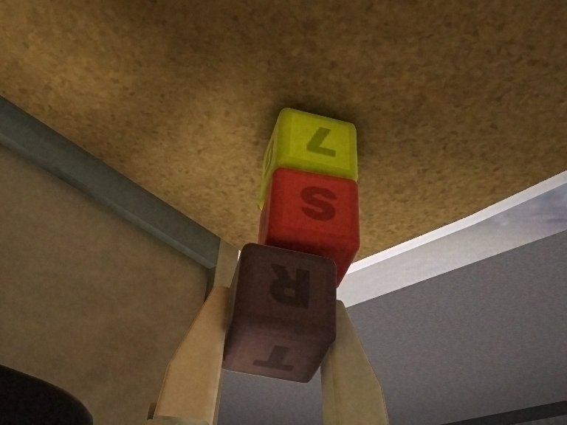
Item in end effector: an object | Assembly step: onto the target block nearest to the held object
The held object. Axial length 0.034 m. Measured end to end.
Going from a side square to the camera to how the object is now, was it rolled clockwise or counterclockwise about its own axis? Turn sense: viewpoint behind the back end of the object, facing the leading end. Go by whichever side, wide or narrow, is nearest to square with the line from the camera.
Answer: clockwise
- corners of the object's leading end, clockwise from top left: (245, 238), (336, 256), (311, 306), (229, 290)
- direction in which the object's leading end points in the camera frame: [0.06, -0.73, 0.68]
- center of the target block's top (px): (305, 266)
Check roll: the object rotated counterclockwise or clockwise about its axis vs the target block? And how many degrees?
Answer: clockwise, 2°
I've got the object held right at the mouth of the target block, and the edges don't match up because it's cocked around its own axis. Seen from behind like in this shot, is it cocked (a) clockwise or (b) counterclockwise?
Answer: a
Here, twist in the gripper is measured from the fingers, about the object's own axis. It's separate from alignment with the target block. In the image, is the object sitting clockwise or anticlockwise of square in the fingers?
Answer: clockwise
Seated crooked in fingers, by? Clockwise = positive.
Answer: +7°
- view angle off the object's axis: 53°
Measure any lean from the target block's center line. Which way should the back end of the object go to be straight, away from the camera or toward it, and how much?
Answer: Away from the camera, 5 degrees.
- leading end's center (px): (280, 274)
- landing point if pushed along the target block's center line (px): (281, 265)
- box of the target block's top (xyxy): [256, 236, 359, 293]
